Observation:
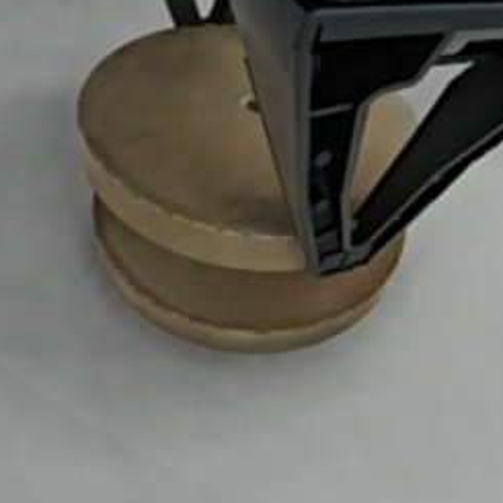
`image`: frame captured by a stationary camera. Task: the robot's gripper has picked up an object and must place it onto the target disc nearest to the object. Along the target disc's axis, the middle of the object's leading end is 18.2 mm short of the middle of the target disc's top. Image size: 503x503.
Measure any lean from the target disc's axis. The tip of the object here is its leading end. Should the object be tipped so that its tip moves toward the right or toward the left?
Its tip should move toward the right.
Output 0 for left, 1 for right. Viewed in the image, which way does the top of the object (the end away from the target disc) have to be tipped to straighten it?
0
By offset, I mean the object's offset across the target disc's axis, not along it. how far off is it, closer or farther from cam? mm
farther, 3.2 mm
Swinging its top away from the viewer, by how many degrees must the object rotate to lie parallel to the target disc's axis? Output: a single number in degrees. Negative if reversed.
-2
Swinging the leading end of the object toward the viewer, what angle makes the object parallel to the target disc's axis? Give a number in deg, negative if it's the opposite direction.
-2
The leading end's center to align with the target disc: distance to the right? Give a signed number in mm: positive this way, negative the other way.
+2.2
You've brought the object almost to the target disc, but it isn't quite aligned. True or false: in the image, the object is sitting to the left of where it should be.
True
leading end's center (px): (250, 138)
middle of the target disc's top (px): (252, 194)
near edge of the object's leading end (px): (235, 269)
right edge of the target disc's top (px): (407, 208)
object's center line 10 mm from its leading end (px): (255, 108)
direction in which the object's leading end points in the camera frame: [-0.14, 0.80, 0.59]
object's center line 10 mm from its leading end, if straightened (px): (253, 108)
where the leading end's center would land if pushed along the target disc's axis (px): (245, 186)
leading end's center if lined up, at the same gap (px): (257, 146)
